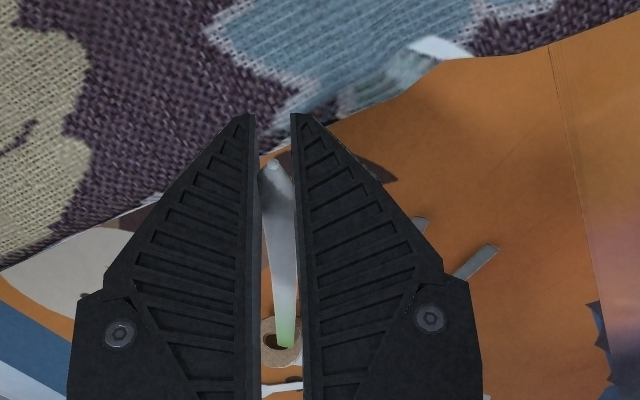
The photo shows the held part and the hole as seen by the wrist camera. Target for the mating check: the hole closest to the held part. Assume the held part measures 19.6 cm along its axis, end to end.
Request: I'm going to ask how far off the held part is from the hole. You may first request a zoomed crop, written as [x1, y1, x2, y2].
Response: [240, 280, 340, 380]
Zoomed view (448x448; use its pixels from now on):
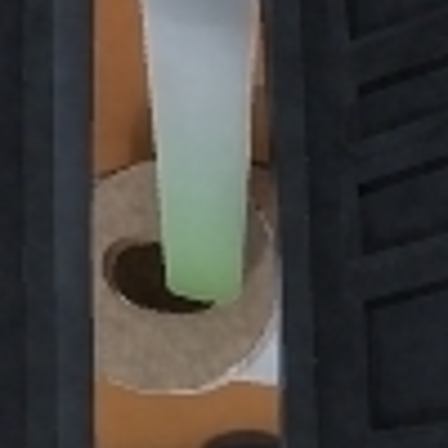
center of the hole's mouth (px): [163, 275]
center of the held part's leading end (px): [203, 290]
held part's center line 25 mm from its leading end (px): [200, 246]
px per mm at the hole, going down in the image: 9.0
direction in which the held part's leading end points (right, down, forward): [-0.04, 0.41, 0.91]
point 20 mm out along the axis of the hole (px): [150, 266]

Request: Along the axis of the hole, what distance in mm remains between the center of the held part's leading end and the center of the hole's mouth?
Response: Can't tell exactly when looking along the axis: roughly 0 to 12 mm. A side view would settle it.
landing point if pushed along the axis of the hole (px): [204, 290]
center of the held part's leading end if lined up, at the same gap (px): [163, 274]

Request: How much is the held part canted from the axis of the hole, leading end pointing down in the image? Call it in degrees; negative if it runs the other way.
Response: 7.9

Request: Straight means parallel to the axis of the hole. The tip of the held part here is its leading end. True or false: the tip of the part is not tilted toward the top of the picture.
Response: True

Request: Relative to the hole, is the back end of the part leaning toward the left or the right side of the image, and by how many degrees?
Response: Toward the right side, 2.5 degrees

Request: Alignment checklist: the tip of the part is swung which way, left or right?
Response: left

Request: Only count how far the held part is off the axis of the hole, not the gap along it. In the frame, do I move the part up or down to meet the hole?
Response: up

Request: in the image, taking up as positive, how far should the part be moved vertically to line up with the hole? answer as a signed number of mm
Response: +1.7 mm

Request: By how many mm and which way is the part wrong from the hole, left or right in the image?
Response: 4.6 mm right

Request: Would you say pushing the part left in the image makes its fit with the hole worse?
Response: No
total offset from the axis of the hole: 4.9 mm
